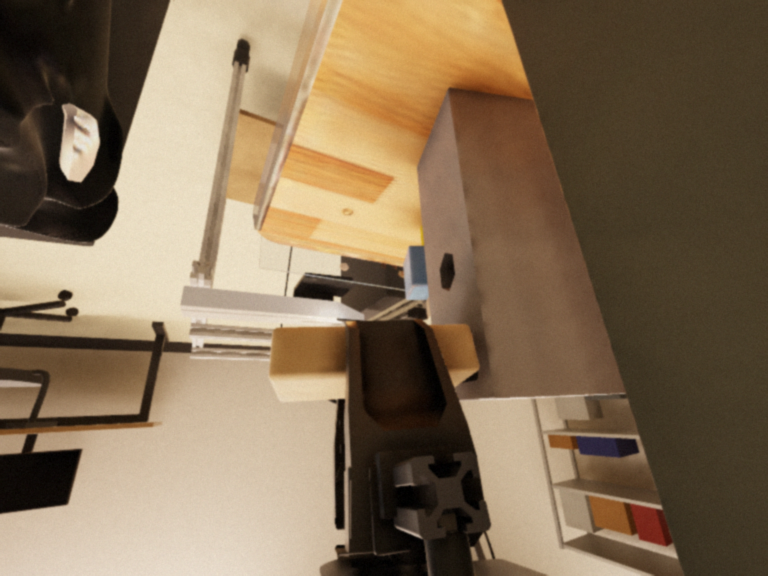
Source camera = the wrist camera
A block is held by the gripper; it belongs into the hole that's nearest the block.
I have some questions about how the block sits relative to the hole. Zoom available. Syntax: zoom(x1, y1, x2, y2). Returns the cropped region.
zoom(250, 180, 570, 500)
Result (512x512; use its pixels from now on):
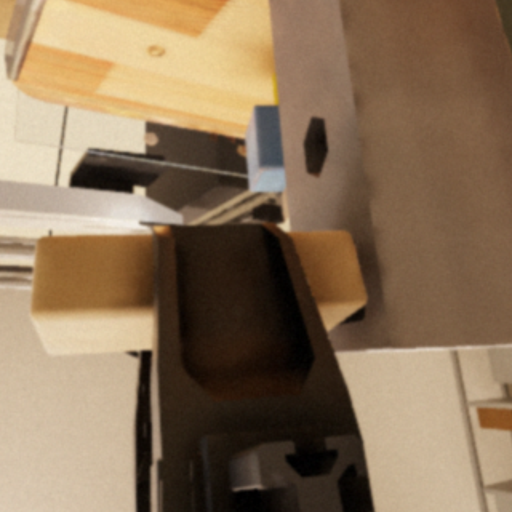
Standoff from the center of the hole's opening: 2.8 mm
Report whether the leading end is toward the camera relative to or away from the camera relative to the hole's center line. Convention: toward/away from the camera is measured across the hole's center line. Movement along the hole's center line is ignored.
Toward
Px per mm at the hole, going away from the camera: 1.7
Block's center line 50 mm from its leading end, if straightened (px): x=101, y=292
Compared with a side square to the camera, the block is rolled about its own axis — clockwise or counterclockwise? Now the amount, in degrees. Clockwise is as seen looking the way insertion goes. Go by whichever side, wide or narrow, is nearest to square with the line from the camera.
Counterclockwise, 18°
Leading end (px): x=335, y=288
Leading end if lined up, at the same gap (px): x=320, y=286
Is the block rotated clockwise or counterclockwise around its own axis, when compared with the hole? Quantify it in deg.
Counterclockwise, 11°
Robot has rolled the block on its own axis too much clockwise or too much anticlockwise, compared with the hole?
anticlockwise
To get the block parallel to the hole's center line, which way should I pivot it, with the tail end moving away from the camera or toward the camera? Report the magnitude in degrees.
0°
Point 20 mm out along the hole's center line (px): x=249, y=288
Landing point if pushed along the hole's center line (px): x=347, y=288
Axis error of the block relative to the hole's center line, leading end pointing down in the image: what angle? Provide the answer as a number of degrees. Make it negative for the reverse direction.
-1
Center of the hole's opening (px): x=331, y=286
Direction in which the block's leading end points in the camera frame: [0.98, 0.01, 0.19]
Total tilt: 1°
